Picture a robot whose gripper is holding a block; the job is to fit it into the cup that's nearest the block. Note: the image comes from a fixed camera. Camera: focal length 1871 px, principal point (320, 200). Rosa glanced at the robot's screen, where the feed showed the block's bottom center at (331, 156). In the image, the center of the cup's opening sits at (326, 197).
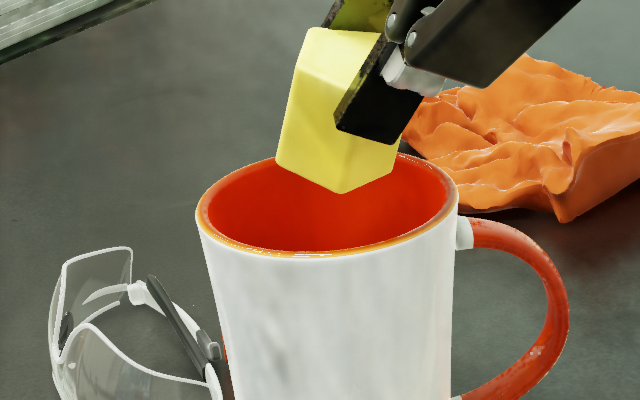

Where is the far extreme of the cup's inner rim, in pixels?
(322, 151)

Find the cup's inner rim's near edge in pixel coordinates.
(330, 249)

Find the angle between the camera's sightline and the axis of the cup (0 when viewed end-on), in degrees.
65.9°

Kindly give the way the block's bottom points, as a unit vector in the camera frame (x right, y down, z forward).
[-0.19, 0.78, 0.60]

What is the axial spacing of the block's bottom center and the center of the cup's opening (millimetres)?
15.9 mm

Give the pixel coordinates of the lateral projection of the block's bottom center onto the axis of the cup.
(322, 154)

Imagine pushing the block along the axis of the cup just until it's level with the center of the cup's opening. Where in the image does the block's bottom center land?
(335, 199)

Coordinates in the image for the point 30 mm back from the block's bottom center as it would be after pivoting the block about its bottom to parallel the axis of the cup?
(324, 73)

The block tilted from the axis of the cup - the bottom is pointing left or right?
Left

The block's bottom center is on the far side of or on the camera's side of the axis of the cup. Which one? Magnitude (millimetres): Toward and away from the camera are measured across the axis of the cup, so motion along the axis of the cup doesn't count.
Camera's side, 2.2 mm

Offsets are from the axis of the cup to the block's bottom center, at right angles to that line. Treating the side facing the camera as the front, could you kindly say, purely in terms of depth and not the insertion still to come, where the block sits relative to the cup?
In front of it

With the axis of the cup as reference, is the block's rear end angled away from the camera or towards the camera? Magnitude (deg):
Towards, 14.1°
